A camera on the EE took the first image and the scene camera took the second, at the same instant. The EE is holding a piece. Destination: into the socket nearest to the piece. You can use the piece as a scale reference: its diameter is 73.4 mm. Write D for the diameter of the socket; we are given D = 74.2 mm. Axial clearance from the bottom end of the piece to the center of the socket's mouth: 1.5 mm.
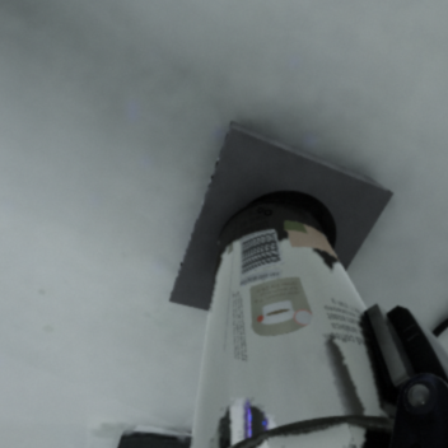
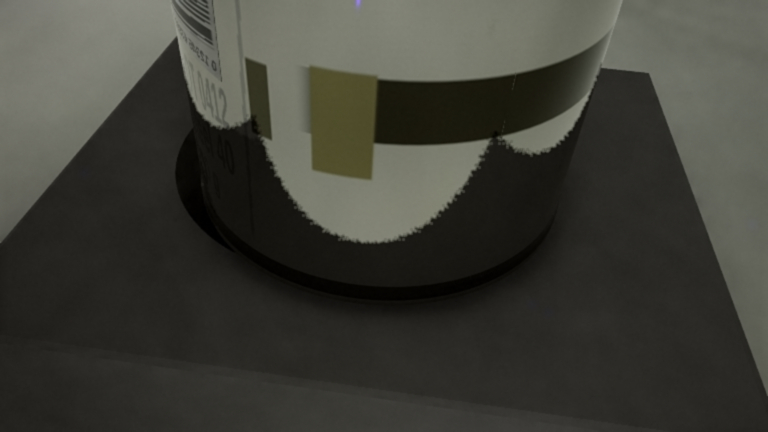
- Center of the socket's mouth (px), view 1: (283, 241)
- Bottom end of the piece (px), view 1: (271, 249)
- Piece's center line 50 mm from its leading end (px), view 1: (281, 302)
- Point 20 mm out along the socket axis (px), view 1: (288, 258)
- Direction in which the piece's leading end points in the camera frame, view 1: [-0.08, -0.40, 0.91]
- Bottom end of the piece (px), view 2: (381, 169)
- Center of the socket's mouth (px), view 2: (350, 155)
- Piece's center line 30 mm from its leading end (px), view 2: (390, 38)
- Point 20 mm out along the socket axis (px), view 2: (351, 74)
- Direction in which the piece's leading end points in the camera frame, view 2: [-0.06, 0.74, 0.67]
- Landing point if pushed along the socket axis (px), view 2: (381, 175)
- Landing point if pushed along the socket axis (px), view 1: (271, 248)

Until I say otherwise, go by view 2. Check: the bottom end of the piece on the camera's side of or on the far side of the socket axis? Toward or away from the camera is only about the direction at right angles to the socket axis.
Camera's side

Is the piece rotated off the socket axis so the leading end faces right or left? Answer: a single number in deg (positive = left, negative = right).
1

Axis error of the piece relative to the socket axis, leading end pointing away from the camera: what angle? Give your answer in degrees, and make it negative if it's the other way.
1

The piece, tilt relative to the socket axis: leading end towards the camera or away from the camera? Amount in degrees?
Away, 1°
